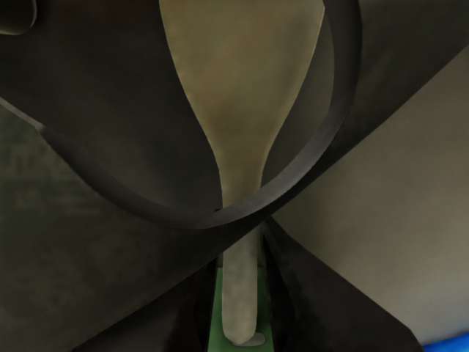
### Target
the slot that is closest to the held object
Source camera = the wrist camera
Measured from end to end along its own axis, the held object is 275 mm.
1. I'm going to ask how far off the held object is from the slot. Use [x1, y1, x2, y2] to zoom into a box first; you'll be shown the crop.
[150, 202, 300, 352]
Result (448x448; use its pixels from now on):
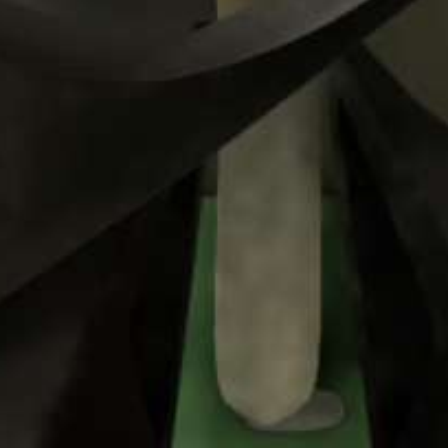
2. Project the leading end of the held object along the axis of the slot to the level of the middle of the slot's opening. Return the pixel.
(266, 408)
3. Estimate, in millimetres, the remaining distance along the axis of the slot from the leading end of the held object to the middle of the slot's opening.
1.2 mm
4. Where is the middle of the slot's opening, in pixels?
(293, 409)
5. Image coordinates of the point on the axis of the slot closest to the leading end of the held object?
(293, 406)
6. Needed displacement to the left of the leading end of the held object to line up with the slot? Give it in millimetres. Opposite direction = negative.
-7.0
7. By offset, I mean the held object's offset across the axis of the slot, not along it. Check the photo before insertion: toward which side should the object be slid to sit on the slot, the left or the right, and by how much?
The right, 7.0 mm
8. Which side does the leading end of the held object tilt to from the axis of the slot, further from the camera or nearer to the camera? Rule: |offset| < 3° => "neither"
Nearer
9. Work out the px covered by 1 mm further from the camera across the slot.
4.8
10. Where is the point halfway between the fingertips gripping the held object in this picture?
(270, 44)
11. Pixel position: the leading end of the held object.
(266, 405)
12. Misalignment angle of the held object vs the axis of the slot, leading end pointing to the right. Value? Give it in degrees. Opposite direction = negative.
0.6
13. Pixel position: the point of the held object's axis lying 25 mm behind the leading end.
(267, 332)
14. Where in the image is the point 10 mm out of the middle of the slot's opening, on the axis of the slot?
(294, 385)
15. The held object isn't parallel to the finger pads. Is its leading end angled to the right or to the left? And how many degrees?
Right, 0.3°
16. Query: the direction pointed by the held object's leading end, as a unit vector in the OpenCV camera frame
[0.00, 0.97, 0.24]
